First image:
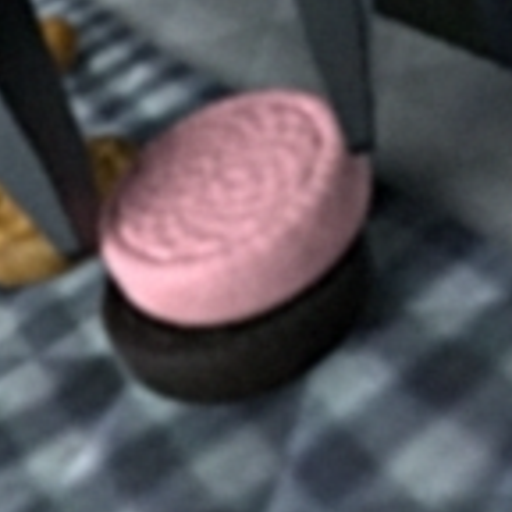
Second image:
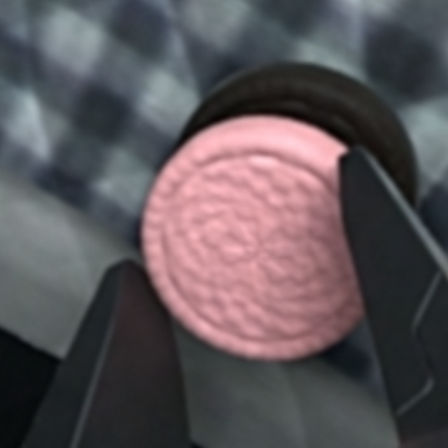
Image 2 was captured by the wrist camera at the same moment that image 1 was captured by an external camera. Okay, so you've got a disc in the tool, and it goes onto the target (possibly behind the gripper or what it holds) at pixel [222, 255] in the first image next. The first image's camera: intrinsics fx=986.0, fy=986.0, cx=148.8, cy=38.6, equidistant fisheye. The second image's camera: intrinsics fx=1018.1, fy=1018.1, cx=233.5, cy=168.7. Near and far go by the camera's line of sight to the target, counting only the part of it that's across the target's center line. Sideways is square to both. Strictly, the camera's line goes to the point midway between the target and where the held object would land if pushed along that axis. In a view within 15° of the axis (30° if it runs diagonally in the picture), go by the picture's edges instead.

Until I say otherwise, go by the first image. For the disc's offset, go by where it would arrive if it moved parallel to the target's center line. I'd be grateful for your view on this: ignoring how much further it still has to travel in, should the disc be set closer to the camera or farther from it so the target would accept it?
closer
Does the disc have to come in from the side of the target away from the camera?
Yes
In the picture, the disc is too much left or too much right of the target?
Too much right
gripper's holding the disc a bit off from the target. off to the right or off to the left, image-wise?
to the right
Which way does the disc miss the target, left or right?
right
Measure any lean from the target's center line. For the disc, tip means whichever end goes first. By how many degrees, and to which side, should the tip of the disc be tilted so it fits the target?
4° to the left
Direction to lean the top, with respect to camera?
Away from the camera.
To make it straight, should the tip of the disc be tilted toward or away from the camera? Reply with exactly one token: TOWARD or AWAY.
TOWARD
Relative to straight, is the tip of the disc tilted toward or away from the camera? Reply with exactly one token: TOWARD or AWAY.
AWAY
